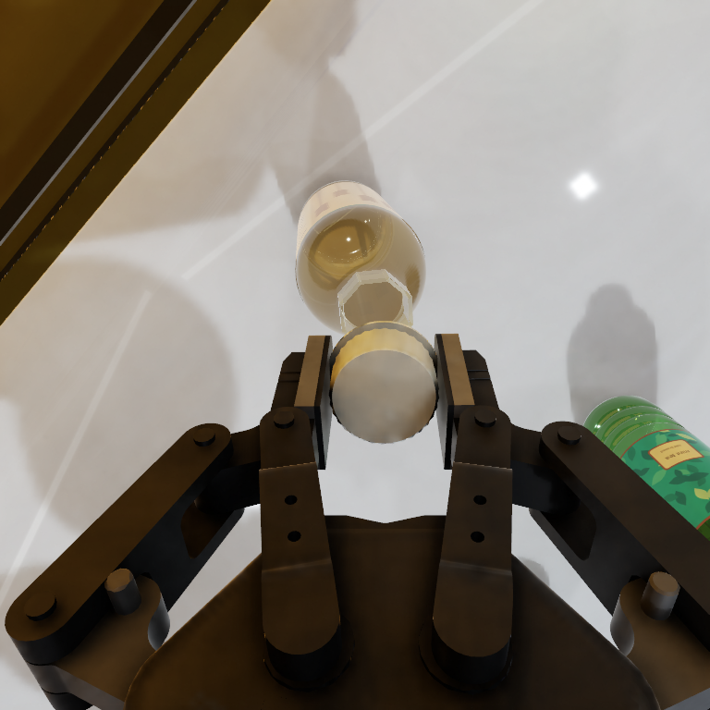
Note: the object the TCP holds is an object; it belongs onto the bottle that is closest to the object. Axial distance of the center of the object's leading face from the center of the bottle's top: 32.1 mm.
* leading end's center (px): [383, 373]
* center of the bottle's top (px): [376, 314]
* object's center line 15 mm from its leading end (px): [383, 396]
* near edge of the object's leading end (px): [366, 323]
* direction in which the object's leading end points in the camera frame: [0.04, -0.38, 0.92]
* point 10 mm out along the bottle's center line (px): [380, 323]
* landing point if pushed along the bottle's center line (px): [372, 337]

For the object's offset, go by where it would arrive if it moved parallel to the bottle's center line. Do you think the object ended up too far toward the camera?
No

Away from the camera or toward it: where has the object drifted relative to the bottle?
Away from it

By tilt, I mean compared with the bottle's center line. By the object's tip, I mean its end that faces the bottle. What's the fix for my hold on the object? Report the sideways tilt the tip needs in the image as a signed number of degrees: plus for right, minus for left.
-7°

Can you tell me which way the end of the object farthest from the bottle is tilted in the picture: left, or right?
Left
